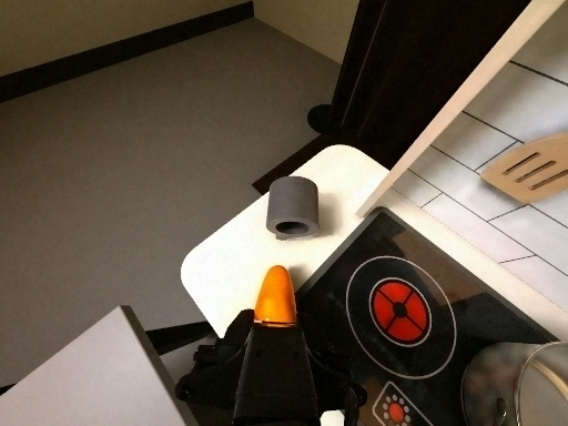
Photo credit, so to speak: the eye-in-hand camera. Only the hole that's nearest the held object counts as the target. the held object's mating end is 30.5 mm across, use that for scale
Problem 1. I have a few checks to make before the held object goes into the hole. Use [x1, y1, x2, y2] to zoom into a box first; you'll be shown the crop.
[210, 170, 380, 340]
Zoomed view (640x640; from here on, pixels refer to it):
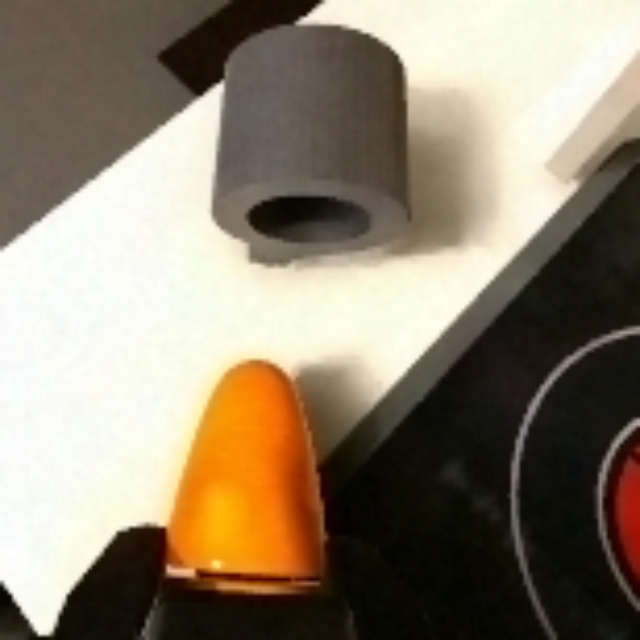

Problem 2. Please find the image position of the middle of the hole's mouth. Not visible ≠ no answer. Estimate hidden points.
[309, 221]

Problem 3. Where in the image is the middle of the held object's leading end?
[258, 360]

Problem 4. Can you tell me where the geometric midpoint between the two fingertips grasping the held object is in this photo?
[242, 575]

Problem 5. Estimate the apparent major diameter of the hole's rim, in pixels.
126

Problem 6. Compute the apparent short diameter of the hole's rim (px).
48

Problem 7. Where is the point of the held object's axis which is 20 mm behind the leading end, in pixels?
[252, 445]

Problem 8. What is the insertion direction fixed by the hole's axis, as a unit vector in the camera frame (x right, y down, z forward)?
[0.05, -0.89, 0.45]

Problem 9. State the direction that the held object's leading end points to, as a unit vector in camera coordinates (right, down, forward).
[0.06, -0.89, 0.45]

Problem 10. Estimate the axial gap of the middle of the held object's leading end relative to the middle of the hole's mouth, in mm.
33.7

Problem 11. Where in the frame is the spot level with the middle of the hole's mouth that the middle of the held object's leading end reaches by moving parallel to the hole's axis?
[266, 235]

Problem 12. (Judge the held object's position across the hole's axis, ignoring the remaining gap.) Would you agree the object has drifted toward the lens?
No

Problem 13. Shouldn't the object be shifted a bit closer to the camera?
Yes

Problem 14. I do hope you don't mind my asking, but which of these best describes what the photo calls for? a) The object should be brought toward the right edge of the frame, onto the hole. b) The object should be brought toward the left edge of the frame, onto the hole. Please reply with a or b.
a

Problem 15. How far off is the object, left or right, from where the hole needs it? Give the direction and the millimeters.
11.2 mm left
